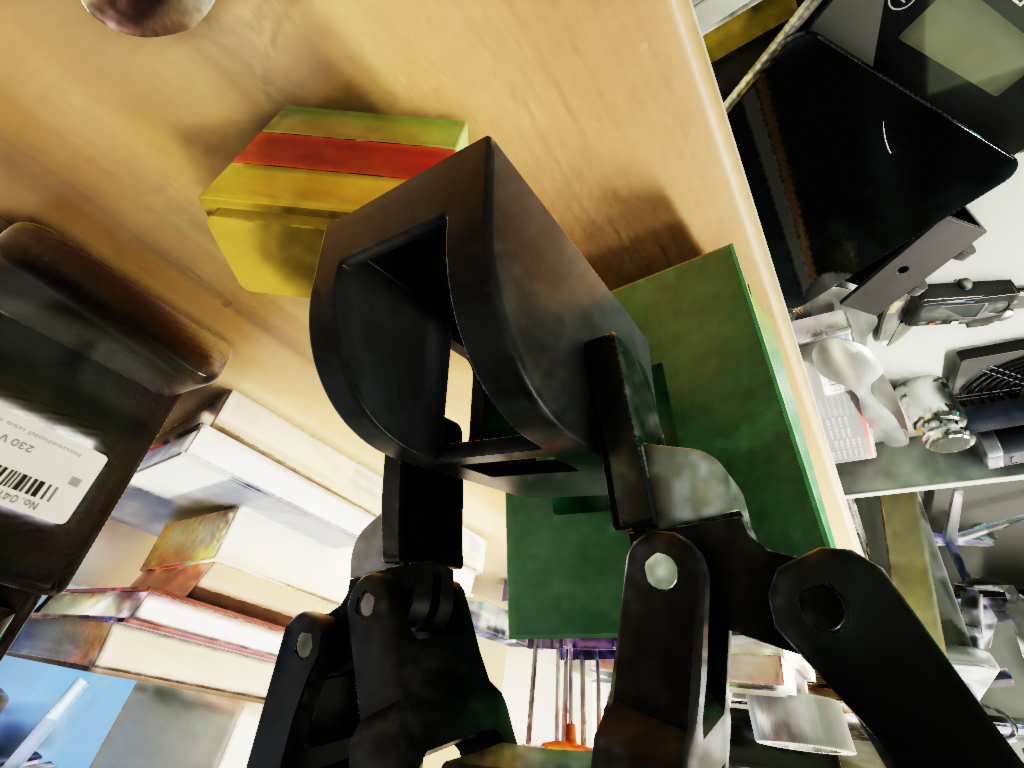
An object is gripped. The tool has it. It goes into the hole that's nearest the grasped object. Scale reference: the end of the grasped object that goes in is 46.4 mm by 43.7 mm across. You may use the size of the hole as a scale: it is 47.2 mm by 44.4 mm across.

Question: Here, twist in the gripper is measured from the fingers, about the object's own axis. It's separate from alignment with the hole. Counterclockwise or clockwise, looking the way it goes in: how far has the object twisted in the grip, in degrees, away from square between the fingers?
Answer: clockwise, 5 degrees
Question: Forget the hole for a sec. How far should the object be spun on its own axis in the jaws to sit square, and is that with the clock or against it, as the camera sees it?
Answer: 5 degrees against the clock
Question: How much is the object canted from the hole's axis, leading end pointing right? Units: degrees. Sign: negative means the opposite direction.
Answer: -1
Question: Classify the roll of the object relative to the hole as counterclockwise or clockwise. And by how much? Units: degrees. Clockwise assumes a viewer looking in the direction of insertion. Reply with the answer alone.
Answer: 3° clockwise
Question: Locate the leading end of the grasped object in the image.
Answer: [586, 424]
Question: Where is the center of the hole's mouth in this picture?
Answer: [607, 442]
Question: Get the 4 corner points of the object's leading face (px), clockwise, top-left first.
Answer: [524, 374], [649, 340], [668, 491], [523, 507]
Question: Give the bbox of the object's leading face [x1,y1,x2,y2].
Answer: [523, 340, 668, 507]
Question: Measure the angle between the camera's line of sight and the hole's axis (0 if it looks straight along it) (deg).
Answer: 28
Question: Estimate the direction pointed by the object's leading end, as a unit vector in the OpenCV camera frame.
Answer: [0.54, 0.38, 0.75]
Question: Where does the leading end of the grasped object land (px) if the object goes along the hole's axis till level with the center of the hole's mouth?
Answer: [609, 441]
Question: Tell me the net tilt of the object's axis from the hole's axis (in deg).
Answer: 1
